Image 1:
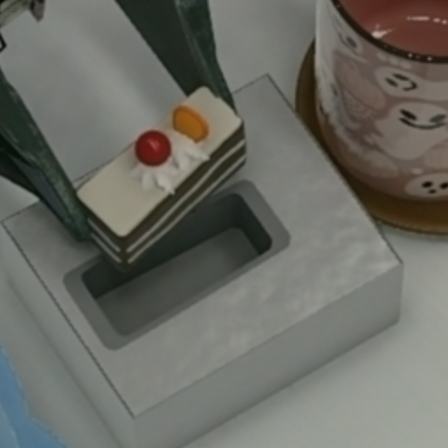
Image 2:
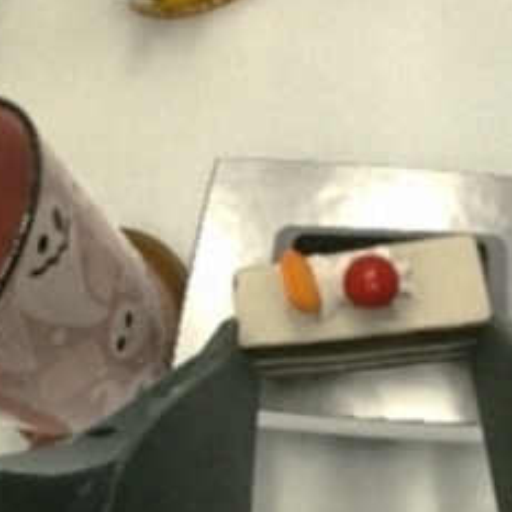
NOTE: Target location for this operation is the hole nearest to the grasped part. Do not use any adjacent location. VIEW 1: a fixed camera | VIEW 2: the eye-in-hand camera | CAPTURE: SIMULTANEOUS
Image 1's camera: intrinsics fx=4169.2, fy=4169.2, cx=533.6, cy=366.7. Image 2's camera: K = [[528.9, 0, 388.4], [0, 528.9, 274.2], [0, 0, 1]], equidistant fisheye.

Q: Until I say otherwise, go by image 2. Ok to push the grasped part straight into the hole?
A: Not yet. Roll the grasped part 12° clockwise, as seen from its top. Move the grasped part 9 mm right and 22 mm farther from the camera. Then push it straight in.
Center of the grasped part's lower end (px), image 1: [163, 197]
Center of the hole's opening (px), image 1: [177, 261]
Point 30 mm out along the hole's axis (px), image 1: [176, 227]
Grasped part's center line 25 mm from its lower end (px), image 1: [162, 169]
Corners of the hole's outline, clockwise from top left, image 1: [76, 275], [235, 186], [279, 249], [120, 339]
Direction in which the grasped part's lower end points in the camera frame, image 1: [-0.06, 0.37, 0.93]
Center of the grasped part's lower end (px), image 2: [359, 333]
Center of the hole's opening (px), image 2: [389, 275]
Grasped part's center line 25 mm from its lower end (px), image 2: [359, 305]
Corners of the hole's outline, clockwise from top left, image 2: [294, 228], [488, 241], [489, 324], [282, 310]
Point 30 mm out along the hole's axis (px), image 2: [393, 235]
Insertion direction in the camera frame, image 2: [-0.03, 0.39, 0.92]
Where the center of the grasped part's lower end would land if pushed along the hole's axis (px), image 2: [360, 338]
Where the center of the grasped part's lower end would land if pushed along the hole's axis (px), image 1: [163, 204]
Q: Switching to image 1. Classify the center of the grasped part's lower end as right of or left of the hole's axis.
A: Left
